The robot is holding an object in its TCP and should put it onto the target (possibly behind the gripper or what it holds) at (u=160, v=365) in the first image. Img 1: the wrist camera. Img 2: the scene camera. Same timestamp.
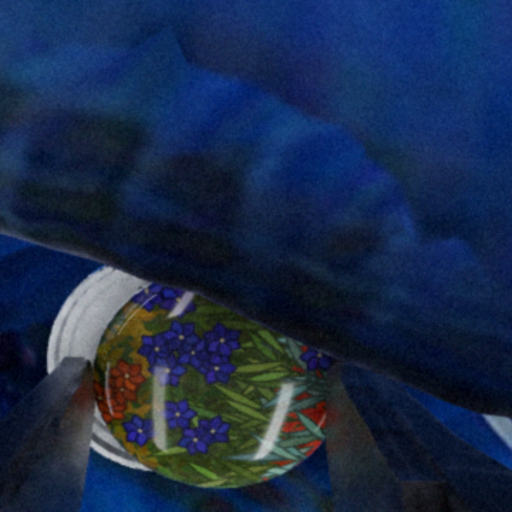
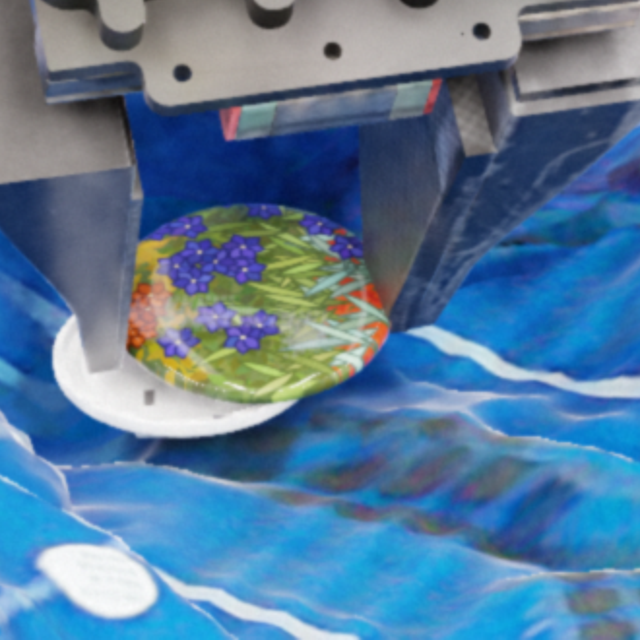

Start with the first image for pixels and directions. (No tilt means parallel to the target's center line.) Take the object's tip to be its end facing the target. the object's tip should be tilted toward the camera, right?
no
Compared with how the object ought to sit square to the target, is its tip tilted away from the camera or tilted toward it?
Toward it
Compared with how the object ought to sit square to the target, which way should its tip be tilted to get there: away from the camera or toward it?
Away from the camera
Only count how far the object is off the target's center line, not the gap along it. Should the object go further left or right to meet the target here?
left
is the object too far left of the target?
no
